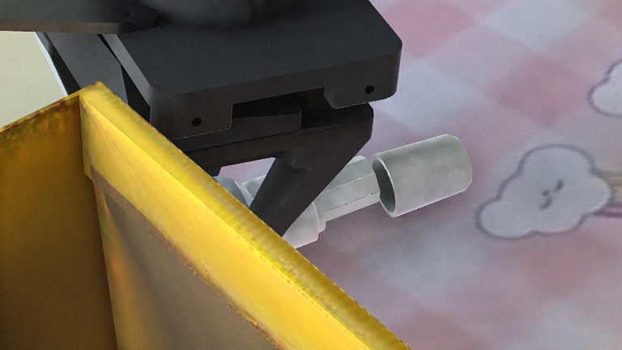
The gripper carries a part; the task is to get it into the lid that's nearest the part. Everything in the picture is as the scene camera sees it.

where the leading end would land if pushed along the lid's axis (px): (378, 175)
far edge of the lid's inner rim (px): (376, 188)
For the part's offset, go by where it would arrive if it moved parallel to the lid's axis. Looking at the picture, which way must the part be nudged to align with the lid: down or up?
Down
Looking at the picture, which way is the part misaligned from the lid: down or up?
Up
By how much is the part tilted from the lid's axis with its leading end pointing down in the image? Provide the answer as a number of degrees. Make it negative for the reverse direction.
-2
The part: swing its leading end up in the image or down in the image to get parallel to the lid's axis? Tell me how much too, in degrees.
2 degrees down
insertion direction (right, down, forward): [0.92, -0.30, 0.27]
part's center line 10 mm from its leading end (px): (336, 190)
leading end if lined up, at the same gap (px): (374, 189)
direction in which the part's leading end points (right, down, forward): [0.91, -0.33, 0.26]
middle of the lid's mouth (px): (383, 185)
